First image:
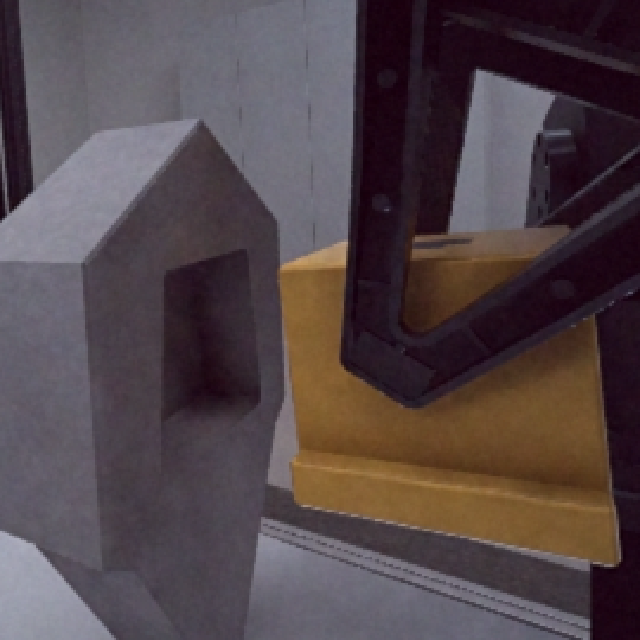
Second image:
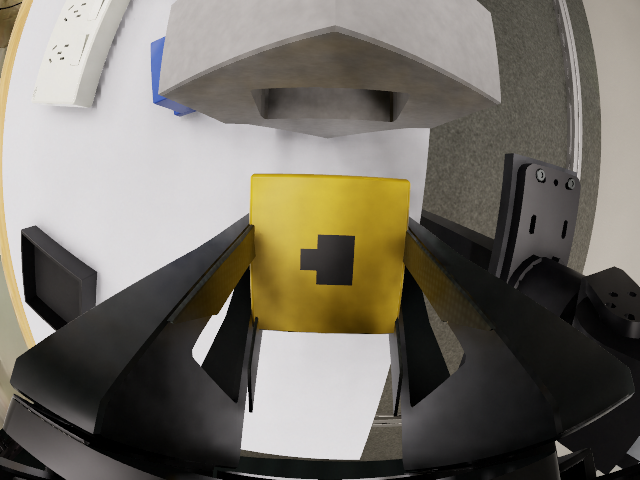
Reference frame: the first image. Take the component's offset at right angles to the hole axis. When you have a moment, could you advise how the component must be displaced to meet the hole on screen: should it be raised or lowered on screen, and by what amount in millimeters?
Lowered, 2 mm
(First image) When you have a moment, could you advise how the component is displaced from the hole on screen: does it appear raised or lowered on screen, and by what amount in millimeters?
Raised, 2 mm
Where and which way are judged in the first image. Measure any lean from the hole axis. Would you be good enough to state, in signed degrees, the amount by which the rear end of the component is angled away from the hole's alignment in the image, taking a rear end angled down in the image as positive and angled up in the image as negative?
-3.9°
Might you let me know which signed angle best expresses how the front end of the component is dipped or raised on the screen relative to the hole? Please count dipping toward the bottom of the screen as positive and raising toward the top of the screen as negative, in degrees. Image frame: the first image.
+3.9°
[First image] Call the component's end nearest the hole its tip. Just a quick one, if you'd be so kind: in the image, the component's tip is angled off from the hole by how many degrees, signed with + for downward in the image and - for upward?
+3.9°
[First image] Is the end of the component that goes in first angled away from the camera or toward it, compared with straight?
away
